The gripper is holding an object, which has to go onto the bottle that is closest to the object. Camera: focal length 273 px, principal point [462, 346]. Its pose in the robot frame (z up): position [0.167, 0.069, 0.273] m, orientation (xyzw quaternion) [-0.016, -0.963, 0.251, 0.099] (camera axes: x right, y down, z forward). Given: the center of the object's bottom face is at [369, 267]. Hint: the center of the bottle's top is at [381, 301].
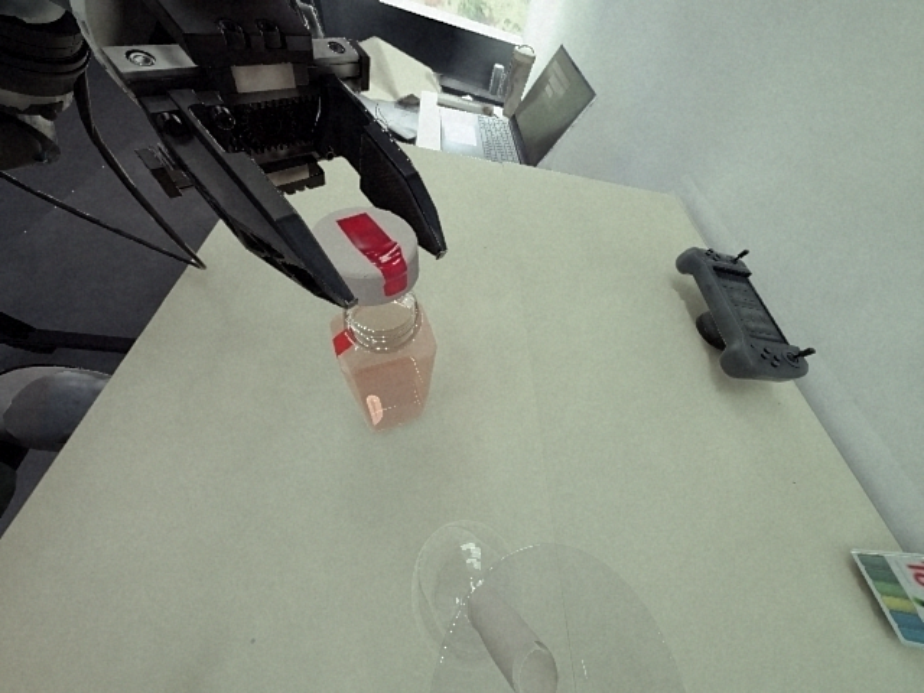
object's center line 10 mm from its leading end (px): [366, 247]
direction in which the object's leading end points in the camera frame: [-0.17, 0.50, 0.85]
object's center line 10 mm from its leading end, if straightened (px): [366, 248]
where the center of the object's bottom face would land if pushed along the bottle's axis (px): [375, 303]
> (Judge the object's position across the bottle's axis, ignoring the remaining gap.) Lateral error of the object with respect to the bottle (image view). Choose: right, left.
Left
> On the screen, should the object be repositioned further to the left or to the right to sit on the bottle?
It should be repositioned further to the right.
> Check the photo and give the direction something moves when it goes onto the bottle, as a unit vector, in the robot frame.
[0.00, 0.00, -1.00]
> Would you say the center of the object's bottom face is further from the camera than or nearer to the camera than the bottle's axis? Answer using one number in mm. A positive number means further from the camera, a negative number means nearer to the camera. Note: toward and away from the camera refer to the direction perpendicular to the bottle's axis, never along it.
-1.0
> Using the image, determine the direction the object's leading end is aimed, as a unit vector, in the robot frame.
[-0.01, 0.01, -1.00]
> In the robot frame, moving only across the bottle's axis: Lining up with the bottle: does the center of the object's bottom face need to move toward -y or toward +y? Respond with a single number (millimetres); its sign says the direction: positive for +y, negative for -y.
-1.5
